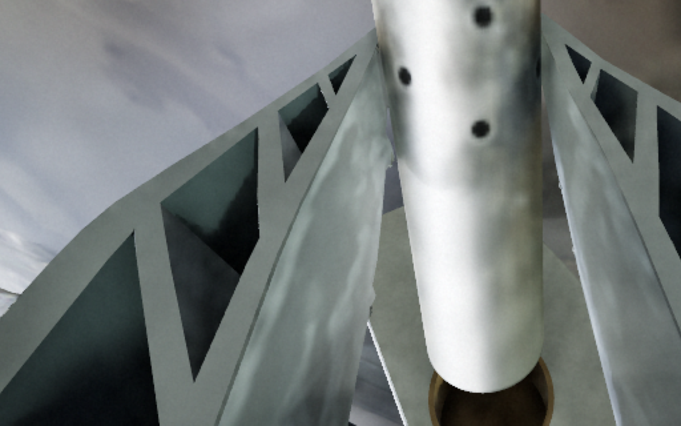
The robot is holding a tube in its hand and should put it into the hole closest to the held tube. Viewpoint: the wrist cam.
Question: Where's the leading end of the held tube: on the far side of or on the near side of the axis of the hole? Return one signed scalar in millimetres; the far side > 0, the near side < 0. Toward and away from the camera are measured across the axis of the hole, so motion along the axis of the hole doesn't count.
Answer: +0.3
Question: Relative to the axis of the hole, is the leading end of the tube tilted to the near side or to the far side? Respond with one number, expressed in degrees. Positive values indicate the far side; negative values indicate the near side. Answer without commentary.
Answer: -8
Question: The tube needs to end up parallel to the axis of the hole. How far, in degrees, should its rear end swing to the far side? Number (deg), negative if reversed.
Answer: -8
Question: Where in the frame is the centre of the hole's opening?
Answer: (490, 390)
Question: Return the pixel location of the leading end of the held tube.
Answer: (485, 335)
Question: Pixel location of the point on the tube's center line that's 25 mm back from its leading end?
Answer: (476, 233)
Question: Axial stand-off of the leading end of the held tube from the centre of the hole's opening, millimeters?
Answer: 20.9 mm
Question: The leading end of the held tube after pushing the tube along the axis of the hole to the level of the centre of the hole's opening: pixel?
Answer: (490, 389)
